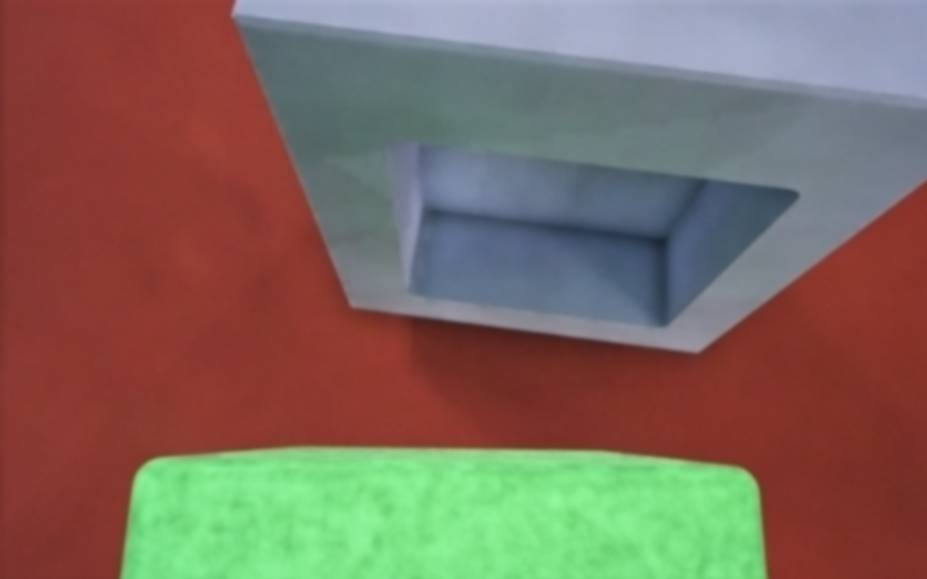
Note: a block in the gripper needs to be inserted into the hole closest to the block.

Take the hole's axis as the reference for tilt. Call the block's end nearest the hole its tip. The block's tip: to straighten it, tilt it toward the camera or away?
Away, by 9.5°.
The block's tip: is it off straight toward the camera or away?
Toward, by 9.5°.
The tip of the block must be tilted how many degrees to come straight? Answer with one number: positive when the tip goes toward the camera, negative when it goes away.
-9.5°
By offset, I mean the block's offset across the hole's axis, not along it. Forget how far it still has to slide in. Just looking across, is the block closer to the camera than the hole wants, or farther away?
closer
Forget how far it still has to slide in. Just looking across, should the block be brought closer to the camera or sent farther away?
farther away
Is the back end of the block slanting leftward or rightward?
It slants rightward.
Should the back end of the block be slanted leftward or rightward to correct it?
It should be slanted leftward.
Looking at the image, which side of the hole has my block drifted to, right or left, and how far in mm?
Left, 13.1 mm
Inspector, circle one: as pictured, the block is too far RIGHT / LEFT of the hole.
Left
